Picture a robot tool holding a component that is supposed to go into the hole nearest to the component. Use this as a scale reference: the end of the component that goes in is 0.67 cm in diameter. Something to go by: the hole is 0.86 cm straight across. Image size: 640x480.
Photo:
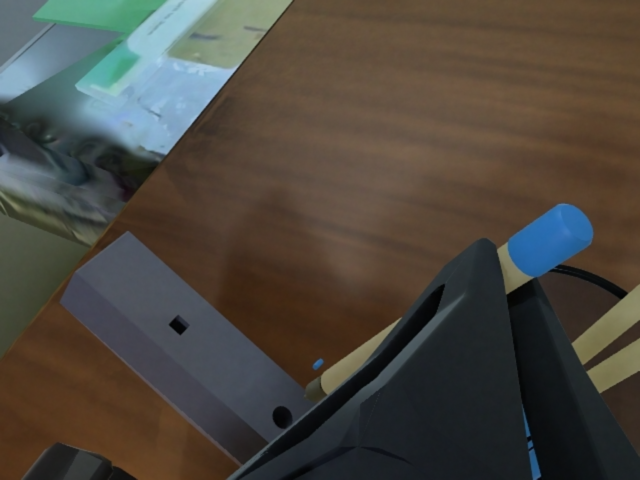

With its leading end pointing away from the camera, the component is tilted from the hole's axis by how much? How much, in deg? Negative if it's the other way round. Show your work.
If it were straight, the component would be seen about 36° from end-on
It's seen about 31° from end-on
Its back end leans 36 - 31 = 5° towards the camera, so its leading end points away from the camera
Answer: 5
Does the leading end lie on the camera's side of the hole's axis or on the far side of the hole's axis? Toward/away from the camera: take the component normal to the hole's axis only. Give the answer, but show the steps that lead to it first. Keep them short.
Leading end at (304, 398), hole at (282, 417)
Gap along the axis ≈ 30.4 mm
Pushed straight in, it lands at (263, 425)
Its miss has a component of 20.8 px towards the camera
Scale that way ≈ 2.31 px/mm
Offset = 20.8 / 2.31 = 9.0 mm
Answer: camera's side
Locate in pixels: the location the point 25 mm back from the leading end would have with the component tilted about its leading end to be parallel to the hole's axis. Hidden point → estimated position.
(346, 371)
